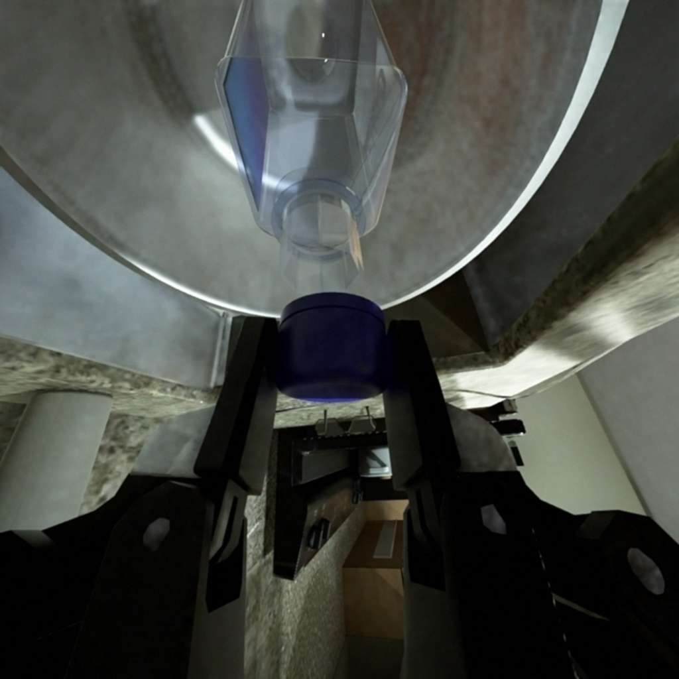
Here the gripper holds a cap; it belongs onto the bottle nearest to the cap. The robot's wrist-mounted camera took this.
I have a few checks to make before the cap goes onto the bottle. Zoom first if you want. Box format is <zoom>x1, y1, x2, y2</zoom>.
<zoom>200, 210, 430, 440</zoom>
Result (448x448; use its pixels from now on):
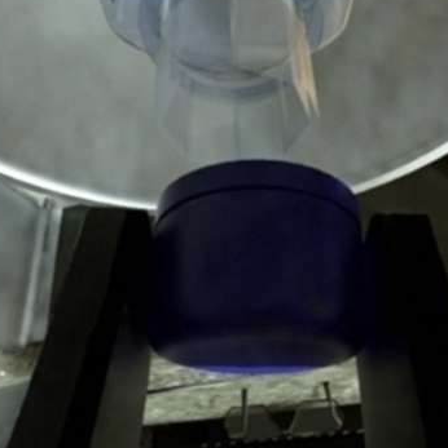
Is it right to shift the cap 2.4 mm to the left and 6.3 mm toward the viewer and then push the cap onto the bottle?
Not yet. Swing the cap's back end 3° to the right, pivoting on its leading end. Then make that move, and slide it straight on.
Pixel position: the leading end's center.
[258, 219]
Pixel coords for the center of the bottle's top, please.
[237, 124]
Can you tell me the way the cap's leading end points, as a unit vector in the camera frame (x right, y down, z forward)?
[-0.01, -0.90, 0.43]
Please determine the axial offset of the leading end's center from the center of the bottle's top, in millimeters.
13.9
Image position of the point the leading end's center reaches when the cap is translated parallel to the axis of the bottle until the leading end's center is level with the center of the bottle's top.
[253, 148]
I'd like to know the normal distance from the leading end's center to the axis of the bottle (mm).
6.7
